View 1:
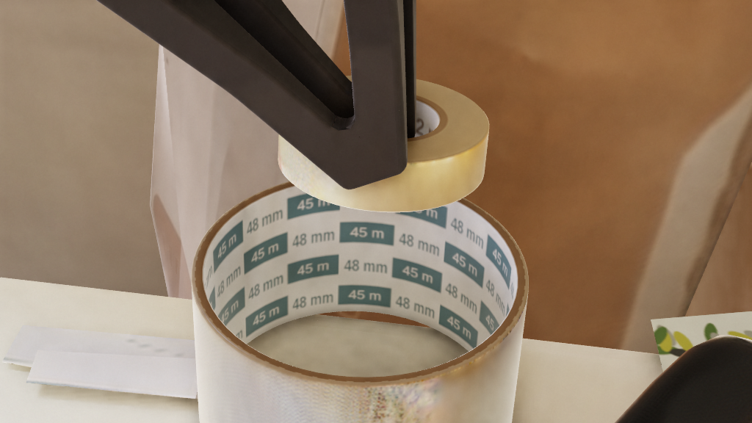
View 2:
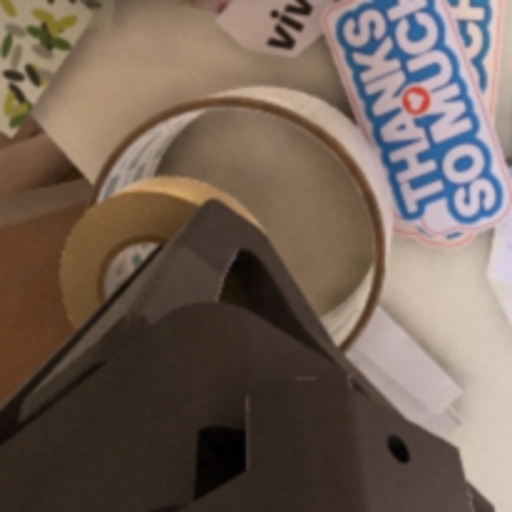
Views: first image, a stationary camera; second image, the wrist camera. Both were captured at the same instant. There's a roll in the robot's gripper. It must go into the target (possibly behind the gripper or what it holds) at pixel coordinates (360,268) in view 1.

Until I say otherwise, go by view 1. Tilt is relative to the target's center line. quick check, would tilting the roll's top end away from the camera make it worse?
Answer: yes
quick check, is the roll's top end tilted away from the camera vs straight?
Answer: yes
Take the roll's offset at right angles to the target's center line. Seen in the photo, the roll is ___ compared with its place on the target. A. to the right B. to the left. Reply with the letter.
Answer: A
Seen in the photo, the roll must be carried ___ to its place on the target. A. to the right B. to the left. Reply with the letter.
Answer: B
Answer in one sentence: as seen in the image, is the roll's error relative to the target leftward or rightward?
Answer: Its error is rightward.
